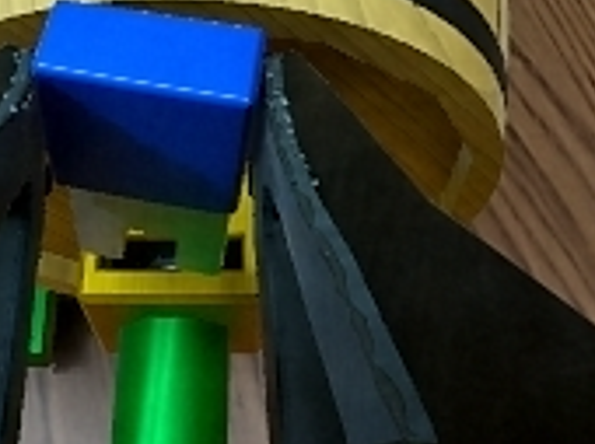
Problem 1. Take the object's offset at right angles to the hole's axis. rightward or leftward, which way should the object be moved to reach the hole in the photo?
rightward
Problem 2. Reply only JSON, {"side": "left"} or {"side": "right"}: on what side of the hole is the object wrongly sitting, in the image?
{"side": "left"}
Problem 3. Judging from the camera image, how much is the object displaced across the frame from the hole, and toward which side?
2.9 mm toward the left
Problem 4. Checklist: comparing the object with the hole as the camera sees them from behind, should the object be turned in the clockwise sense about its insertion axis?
No
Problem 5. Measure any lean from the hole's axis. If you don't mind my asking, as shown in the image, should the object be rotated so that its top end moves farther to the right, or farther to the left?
Its top end should move 5° farther to the left.
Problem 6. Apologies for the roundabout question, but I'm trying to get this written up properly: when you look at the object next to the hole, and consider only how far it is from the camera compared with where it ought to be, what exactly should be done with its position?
Move it farther from the camera
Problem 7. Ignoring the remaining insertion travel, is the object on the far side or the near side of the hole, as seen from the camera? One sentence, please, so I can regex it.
It is on the near side.
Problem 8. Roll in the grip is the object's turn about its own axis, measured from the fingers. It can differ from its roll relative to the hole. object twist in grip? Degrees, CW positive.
+10°
